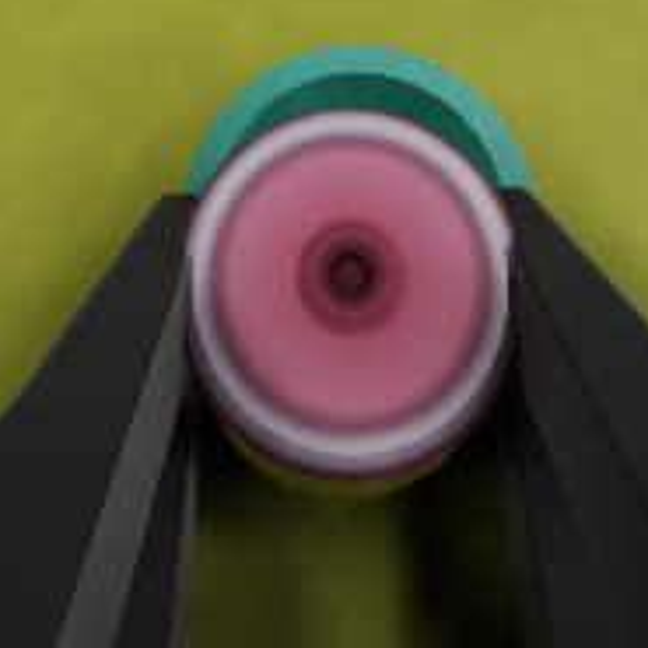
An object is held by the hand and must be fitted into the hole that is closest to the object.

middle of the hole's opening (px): [360, 216]

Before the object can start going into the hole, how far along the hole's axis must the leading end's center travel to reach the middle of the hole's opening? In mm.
Unclear when looking along the axis: probably 0 to 6 mm. A look from the side would help.
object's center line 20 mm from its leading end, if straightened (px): [354, 282]

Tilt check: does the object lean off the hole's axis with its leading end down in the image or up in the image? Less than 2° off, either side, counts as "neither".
neither

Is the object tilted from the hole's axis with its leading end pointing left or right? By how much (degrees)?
right, 1°
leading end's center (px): [345, 324]
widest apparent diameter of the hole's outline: 308 px
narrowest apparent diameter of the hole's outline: 293 px
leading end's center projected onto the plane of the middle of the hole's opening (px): [344, 329]
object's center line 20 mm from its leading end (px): [350, 275]

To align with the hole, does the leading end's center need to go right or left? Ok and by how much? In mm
right, 1.5 mm

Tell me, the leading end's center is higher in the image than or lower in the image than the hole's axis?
lower

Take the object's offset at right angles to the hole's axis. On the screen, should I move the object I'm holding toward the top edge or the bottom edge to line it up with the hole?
top
